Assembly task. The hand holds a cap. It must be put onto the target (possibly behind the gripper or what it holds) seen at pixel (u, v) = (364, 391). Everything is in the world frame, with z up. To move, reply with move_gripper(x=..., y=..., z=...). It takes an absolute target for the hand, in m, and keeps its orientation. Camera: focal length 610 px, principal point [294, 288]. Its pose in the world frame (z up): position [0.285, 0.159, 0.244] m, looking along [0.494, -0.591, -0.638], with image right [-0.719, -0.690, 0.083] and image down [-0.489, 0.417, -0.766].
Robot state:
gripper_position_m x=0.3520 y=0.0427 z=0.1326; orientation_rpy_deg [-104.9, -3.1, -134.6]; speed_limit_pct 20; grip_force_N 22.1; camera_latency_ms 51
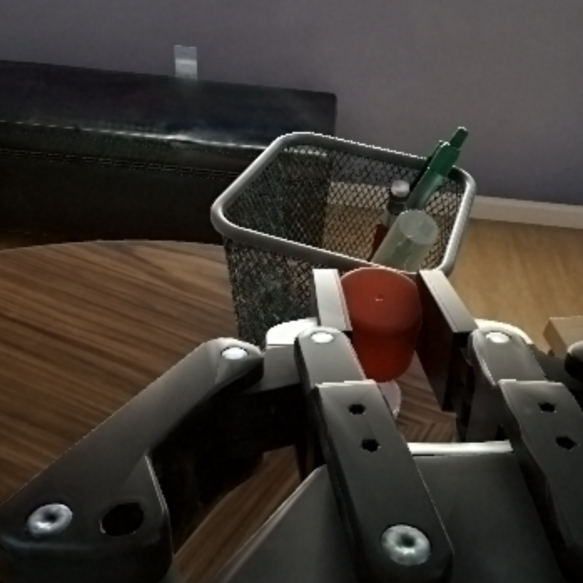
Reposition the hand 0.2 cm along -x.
move_gripper(x=0.3500, y=0.0427, z=0.1326)
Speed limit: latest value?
20%
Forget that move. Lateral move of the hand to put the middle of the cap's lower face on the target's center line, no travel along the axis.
move_gripper(x=0.3505, y=0.0418, z=0.1326)
